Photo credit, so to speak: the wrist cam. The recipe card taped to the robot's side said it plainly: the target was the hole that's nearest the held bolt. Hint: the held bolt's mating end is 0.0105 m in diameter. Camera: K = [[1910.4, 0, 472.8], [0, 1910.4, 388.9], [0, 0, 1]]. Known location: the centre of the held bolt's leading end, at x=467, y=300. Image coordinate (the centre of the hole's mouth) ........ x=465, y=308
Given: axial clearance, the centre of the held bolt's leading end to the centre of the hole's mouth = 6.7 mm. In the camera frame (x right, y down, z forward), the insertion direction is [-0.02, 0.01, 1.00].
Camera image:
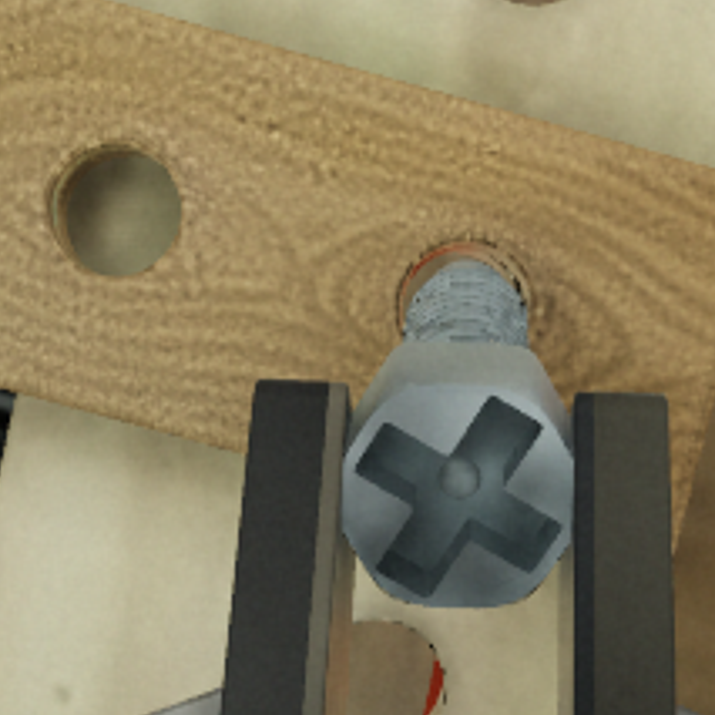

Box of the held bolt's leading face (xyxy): [424, 258, 511, 342]
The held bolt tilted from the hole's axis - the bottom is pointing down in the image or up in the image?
Up
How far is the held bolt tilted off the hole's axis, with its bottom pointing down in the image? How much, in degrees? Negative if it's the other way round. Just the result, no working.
-19
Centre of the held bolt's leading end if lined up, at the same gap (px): x=466, y=304
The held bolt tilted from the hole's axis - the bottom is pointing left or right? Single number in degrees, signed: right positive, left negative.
2
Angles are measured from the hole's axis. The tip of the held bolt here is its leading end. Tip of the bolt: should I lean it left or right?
Left.
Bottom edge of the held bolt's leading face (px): x=467, y=342
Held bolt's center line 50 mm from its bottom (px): x=459, y=487
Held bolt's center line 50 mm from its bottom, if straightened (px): x=479, y=259
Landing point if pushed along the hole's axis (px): x=466, y=304
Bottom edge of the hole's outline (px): x=465, y=375
